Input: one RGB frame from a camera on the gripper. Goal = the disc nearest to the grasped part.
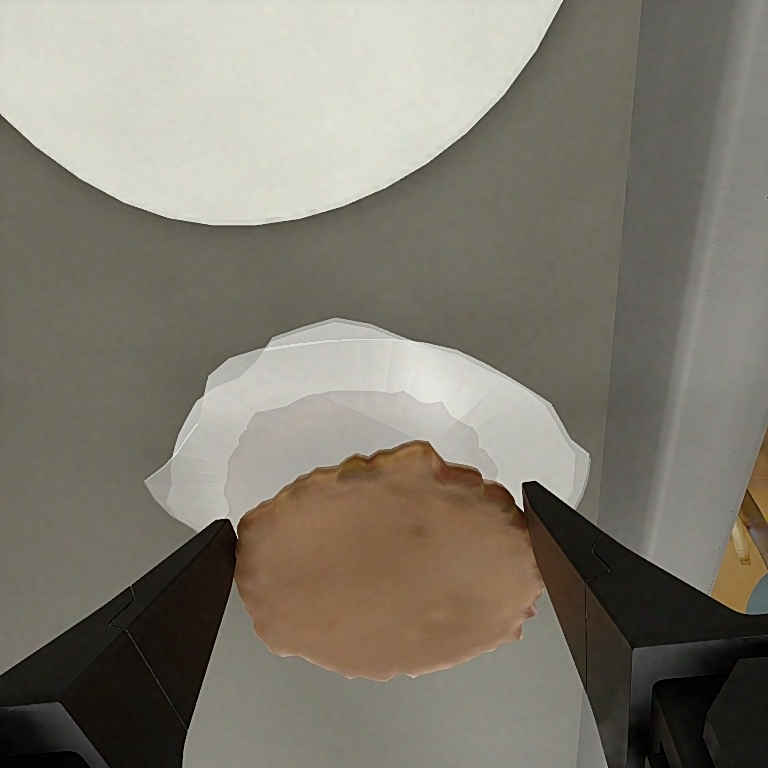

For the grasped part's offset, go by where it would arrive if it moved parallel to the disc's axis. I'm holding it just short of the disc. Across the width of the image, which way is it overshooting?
To the right.

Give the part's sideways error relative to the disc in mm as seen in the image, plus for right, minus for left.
+5.8 mm

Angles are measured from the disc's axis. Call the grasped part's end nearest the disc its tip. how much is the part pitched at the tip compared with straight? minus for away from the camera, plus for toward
-10°

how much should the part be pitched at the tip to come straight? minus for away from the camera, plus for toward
+10°

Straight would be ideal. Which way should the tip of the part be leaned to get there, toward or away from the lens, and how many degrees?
Toward the lens, 10°

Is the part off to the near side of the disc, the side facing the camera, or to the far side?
far

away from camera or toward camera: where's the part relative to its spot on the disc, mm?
away from camera, 5.2 mm

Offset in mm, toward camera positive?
-5.2 mm
